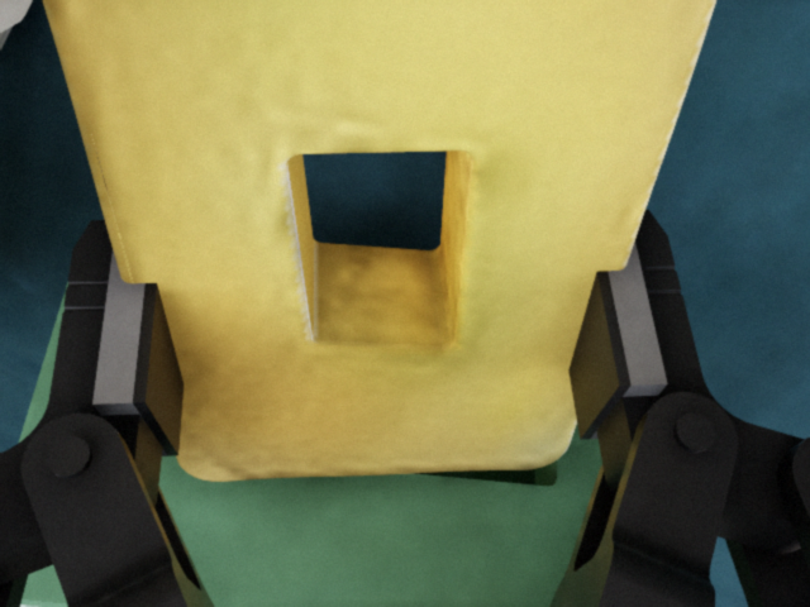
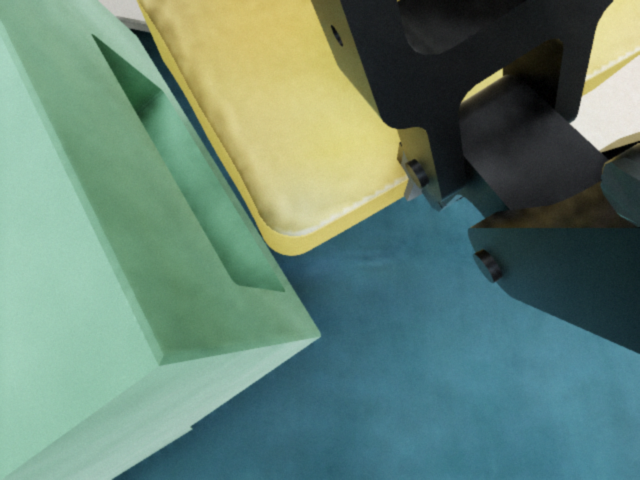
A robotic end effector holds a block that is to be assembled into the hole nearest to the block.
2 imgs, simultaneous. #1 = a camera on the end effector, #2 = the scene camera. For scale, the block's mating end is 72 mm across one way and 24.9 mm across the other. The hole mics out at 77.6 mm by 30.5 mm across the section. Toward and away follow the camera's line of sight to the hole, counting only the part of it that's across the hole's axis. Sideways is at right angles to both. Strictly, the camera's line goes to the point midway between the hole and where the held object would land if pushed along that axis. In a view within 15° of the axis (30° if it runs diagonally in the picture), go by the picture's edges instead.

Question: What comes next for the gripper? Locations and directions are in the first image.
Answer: Tilt the block's rear end 6° left and 18° closer to the camera, pivoting on its leading end. Roll it 10° clockwise, as seen from its rear end. Shift the block 8.7 mm farther from the camera. Then push it straight in.
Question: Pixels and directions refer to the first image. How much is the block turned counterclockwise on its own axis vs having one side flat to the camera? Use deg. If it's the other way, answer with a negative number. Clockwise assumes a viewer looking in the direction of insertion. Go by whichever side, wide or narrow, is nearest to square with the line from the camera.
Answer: 3
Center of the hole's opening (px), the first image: (376, 399)
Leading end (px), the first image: (374, 425)
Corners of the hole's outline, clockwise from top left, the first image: (213, 319), (559, 349), (556, 487), (185, 451)
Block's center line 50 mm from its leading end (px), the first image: (377, 238)
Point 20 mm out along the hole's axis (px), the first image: (372, 366)
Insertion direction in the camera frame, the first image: [0.01, 0.43, 0.91]
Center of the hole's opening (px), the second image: (190, 165)
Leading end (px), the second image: (204, 130)
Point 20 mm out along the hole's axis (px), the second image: (251, 118)
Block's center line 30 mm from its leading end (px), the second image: (313, 78)
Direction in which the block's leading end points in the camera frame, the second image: [-0.86, 0.48, -0.18]
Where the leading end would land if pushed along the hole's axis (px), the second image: (172, 156)
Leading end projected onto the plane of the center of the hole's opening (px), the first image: (376, 439)
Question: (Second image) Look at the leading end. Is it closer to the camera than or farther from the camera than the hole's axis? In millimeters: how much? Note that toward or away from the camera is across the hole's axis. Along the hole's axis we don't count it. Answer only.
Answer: Closer, 7.6 mm
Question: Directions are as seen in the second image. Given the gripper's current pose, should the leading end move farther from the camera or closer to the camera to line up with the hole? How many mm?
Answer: Farther, 7.6 mm
